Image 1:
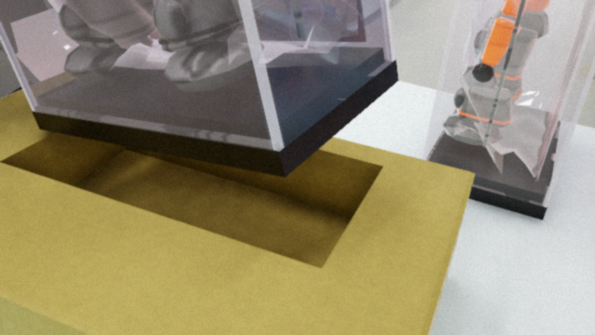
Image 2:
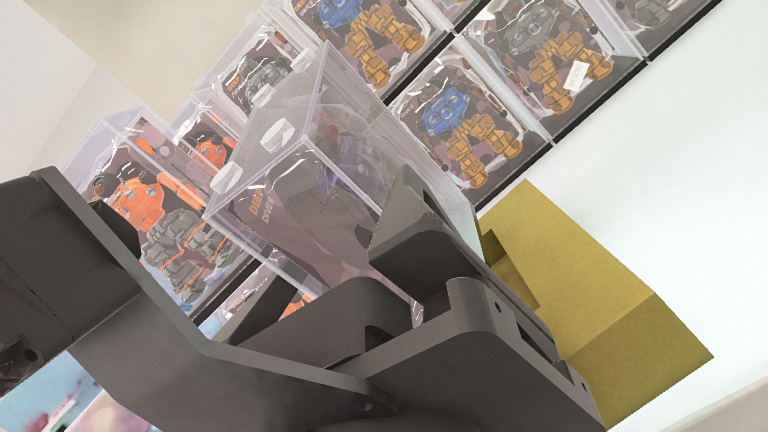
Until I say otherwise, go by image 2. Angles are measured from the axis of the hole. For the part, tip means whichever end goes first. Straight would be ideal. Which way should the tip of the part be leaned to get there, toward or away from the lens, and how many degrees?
Toward the lens, 15°

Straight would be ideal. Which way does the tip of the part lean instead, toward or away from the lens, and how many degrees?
Away from the lens, 15°

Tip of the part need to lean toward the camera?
Yes

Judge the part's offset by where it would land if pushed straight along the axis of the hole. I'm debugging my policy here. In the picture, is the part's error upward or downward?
Downward

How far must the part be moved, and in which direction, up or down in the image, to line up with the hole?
5.8 mm up

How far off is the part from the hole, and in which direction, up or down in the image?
5.8 mm down

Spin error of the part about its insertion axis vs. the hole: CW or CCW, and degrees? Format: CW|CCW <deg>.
CW 12

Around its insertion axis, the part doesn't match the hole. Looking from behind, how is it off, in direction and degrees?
Clockwise by 12°
